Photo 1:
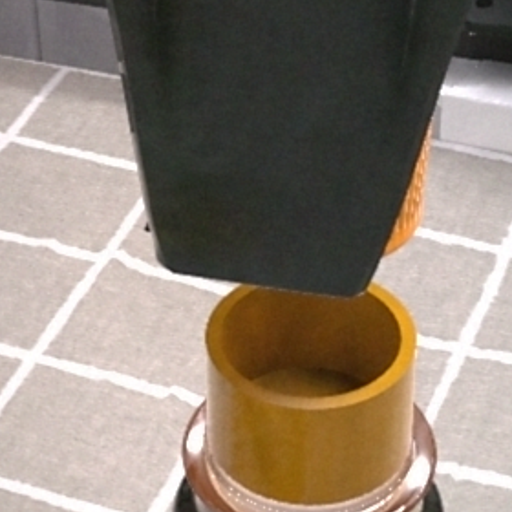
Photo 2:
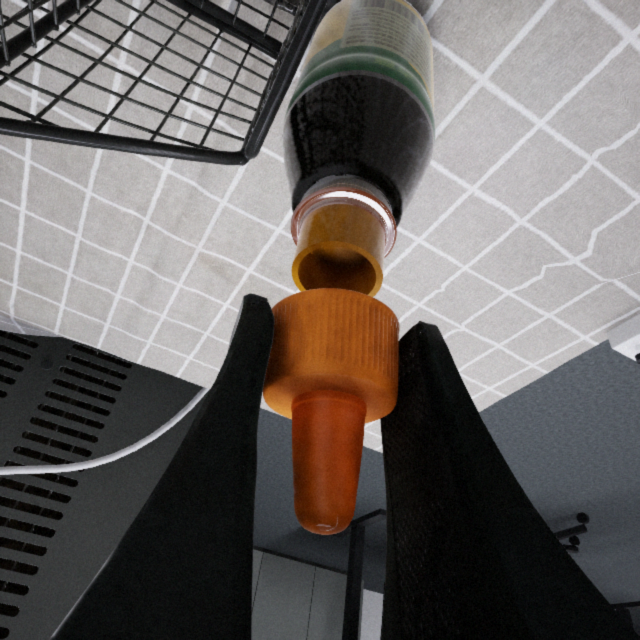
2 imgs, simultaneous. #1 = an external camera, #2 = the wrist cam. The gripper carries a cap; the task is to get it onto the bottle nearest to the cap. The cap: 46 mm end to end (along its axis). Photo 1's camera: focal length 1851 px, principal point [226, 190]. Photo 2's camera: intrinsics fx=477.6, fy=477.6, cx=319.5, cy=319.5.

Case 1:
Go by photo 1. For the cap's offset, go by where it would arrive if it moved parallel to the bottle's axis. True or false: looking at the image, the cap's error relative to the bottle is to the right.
False
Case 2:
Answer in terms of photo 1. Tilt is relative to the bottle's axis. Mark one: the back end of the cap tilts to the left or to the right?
right
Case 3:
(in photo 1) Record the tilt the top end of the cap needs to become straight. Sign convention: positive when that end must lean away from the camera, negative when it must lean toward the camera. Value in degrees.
-5.2°
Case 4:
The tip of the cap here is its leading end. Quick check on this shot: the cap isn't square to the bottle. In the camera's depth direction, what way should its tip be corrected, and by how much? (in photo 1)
Away from the camera, 5.2°
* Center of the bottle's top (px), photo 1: [310, 335]
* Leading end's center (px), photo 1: [281, 194]
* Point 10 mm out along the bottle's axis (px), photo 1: [312, 270]
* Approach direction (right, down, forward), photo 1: [0.01, 0.80, 0.60]
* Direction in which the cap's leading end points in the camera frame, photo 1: [-0.10, 0.84, 0.53]
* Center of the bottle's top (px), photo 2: [336, 276]
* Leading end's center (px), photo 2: [332, 326]
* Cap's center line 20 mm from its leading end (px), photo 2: [328, 404]
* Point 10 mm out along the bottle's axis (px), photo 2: [332, 303]
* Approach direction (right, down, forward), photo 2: [0.13, -0.76, 0.64]
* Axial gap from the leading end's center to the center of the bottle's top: 21 mm
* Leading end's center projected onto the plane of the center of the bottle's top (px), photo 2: [341, 267]
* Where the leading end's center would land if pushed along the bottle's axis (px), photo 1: [280, 332]
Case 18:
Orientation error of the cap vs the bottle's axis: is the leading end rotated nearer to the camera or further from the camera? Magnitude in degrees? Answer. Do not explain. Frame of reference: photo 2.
6.8 deg nearer
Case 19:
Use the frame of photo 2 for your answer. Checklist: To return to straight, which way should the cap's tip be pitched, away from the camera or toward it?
The tip should be pitched 6.8° away from the camera.
